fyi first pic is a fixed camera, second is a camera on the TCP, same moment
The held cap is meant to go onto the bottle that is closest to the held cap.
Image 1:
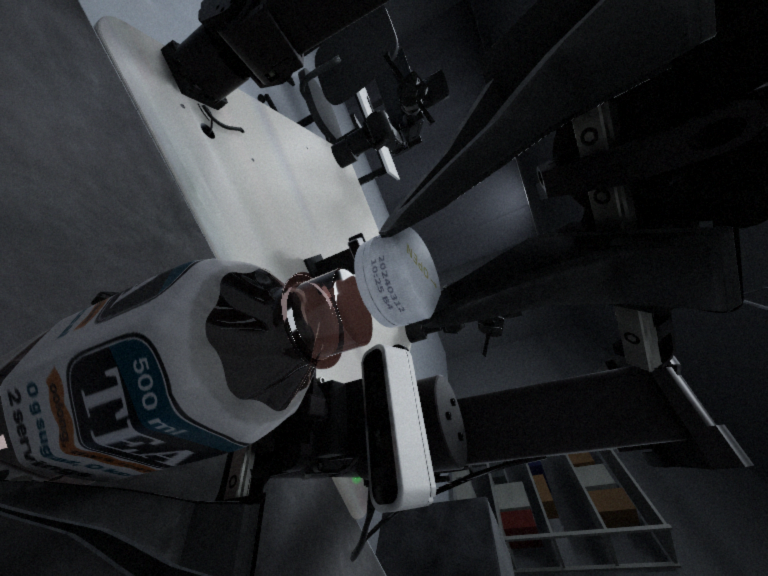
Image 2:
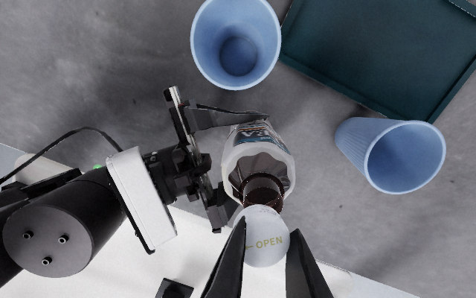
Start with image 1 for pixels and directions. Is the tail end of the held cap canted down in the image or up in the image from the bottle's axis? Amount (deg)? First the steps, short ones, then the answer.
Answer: Leading end at [382, 284]
10 mm back along its center line: [408, 274]
If it were straight, that would be at [409, 274]
The difference has a component of 0.4 px down in the image
At about 3.11 px/mm, that's 0.4 / 3.11 = 0.1 mm
Its tail end leans asin(0.1 / 10) = 1° that way, so its leading end points up in the image
Answer: Down, 1°
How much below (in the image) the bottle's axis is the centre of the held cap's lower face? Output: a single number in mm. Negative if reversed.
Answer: -3.6
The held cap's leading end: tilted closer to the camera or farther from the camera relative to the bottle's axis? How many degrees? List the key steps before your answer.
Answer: If it were straight, the held cap would be seen about 74° from end-on
It's seen about 62° from end-on
Its tail end leans 74 - 62 = 12° closer to the camera, so its leading end points farther from the camera
Answer: Farther, 12°
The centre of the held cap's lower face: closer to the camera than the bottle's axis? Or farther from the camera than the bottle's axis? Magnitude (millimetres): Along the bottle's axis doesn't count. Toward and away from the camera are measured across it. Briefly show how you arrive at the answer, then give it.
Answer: Image 1: leading end at [382, 284], bottle at [355, 305]
Image 2: leading end at [257, 228], bottle at [263, 205]
Let g be the gap along the axis, d the offset away from image 1's camera, and s the offset downward in image 1
s ≈ -3.6 mm
In image 1 it looks 10.8 mm out along the axis: 0.92 g + 0.38 d + 0.01 s = 10.8
In image 2 it looks -5.5 mm across the axis (right is positive): -0.7 d - 0.71 s = -5.5
Solving: g = 7.0 mm, d = 11.5 mm
Answer: Farther, 11.5 mm
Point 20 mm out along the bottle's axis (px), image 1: [417, 283]
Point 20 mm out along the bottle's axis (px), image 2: [266, 227]
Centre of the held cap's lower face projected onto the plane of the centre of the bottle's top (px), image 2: [256, 220]
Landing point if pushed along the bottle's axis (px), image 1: [363, 290]
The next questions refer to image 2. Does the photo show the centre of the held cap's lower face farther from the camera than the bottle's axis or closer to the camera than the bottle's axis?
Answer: Farther
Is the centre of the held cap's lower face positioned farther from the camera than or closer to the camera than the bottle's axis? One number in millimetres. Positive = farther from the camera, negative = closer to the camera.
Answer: 10.8
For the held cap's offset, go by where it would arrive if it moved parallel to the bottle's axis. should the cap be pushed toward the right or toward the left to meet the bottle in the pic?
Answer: toward the right
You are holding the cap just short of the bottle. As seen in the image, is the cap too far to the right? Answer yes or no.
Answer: No
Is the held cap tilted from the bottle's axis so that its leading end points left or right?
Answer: Left
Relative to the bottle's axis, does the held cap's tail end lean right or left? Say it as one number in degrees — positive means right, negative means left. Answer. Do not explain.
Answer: 8
